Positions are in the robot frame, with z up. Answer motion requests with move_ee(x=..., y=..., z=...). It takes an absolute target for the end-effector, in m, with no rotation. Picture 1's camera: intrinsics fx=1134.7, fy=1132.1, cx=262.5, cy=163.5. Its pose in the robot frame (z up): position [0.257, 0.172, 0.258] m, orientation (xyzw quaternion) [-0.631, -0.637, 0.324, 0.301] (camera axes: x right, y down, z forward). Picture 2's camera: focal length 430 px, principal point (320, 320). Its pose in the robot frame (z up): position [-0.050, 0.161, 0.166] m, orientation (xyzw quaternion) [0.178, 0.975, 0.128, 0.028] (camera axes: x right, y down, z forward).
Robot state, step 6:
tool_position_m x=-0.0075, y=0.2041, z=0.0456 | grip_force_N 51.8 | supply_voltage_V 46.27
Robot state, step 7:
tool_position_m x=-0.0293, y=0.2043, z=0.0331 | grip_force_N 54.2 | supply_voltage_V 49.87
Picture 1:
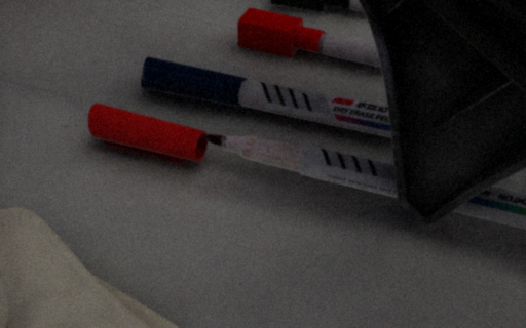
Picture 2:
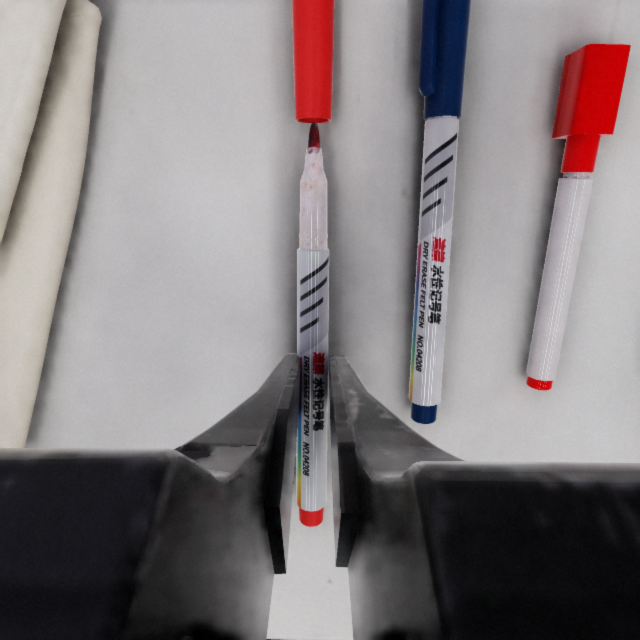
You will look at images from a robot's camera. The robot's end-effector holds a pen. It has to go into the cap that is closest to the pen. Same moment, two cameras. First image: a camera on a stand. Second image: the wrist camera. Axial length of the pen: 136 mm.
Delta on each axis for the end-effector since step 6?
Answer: x=-0.0218, y=0.0002, z=-0.0125
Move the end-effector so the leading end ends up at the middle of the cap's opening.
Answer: move_ee(x=-0.0295, y=0.2030, z=0.0289)
